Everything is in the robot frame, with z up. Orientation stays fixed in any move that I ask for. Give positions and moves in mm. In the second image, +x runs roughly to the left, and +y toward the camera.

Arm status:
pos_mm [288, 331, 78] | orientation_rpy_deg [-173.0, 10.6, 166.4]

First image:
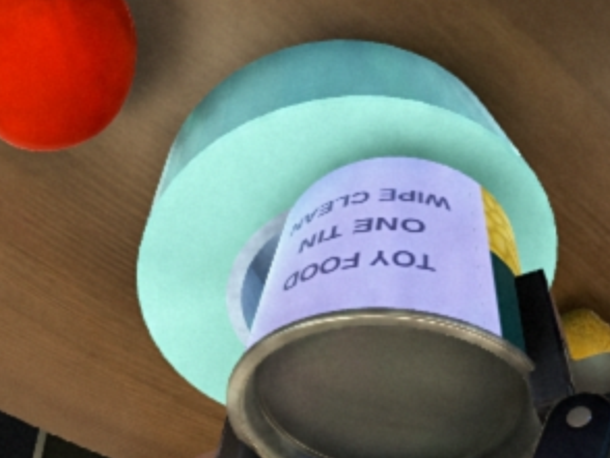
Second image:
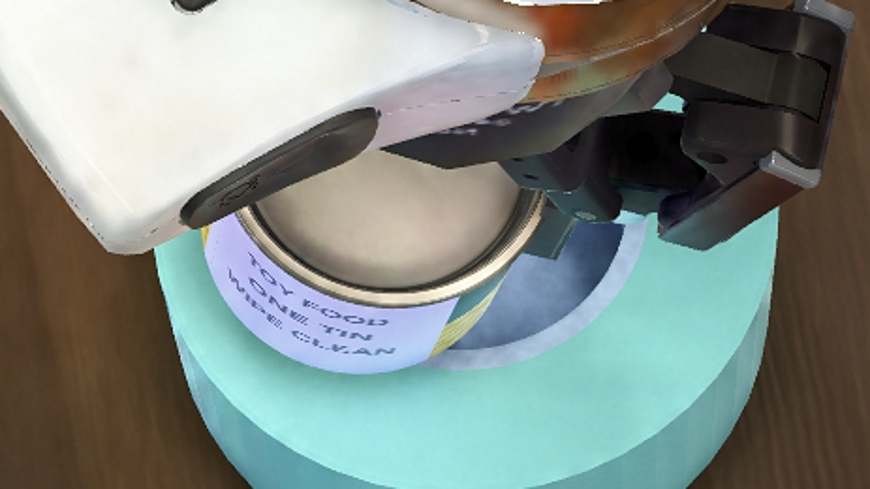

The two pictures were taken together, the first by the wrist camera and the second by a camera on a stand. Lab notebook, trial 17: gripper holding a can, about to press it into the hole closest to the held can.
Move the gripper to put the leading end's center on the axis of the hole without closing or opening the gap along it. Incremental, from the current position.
[-22, -9, 0]
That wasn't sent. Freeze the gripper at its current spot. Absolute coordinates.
[288, 331, 78]
